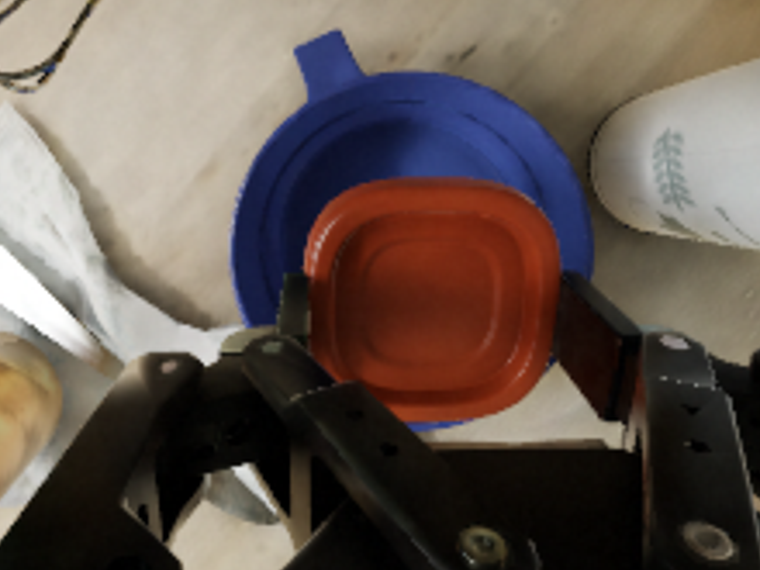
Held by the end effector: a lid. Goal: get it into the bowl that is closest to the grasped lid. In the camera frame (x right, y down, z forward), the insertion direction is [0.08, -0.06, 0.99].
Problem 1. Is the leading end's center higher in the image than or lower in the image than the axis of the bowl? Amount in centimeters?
1.07 cm lower
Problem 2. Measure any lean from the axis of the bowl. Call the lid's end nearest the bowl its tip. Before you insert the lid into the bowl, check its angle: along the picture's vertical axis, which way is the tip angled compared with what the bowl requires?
Up
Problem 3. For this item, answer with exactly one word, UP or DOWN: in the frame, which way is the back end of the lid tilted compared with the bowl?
DOWN
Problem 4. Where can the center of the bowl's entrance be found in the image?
(406, 254)
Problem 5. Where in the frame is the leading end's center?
(427, 298)
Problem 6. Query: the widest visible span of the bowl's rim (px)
351
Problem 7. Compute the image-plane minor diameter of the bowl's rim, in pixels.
343
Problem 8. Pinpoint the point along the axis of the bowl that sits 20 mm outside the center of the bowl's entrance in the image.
(410, 263)
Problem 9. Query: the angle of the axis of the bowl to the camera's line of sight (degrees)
7
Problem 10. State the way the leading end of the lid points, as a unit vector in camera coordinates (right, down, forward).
[-0.02, -0.26, 0.97]
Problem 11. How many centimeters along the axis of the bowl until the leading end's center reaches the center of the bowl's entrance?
Unclear when looking along the axis: about 0.00 to 1.50 cm. A side view would settle it.
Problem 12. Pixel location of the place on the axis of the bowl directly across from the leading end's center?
(408, 259)
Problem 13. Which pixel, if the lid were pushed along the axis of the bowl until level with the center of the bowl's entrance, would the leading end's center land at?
(423, 291)
